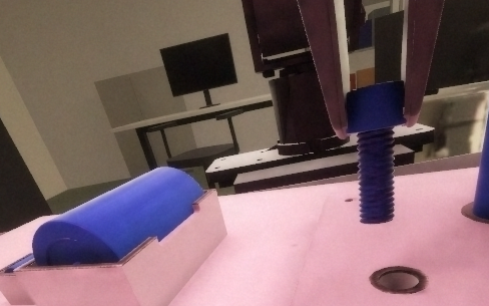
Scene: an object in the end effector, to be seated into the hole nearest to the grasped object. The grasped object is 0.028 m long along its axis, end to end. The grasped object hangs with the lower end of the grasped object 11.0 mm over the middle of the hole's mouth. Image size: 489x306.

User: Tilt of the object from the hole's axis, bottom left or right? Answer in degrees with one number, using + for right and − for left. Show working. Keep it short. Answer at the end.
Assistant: Bottom at [376, 220]
20 mm back along its center line: [375, 130]
If it were straight, that would be at [376, 130]
The difference has a component of 2.4 px left
At about 4.92 px/mm, that's 2.4 / 4.92 = 0.5 mm
Its upper end leans asin(0.5 / 20) = 1° that way, so its bottom points right
Answer: 1
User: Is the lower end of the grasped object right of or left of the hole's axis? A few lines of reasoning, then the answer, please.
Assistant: Bottom at [376, 220], hole at [398, 279]
Gap along the axis ≈ 11.0 mm
Pushed straight in, it lands at [376, 259]
Its miss has a component of 22.3 px left
Scale that way ≈ 4.27 px/mm
Offset = 22.3 / 4.27 = 5.2 mm
Answer: left
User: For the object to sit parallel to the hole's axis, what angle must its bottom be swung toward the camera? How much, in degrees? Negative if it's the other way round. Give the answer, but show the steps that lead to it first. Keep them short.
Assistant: If it were straight, the object would be seen about 68° from end-on
It's seen about 77° from end-on
Its upper end leans 77 - 68 = 9° away from the camera, so its bottom points toward the camera
Answer: -9
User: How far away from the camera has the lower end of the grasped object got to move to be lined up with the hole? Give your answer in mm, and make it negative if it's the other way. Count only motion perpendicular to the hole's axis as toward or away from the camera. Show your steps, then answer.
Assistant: Bottom at [376, 220], hole at [398, 279]
Gap along the axis ≈ 11.0 mm
Pushed straight in, it lands at [376, 259]
Its miss has a component of 19.5 px away from the camera
Scale that way ≈ 2.0 px/mm
Offset = 19.5 / 2.0 = 9.8 mm
Answer: -9.8
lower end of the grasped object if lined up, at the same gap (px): [400, 236]
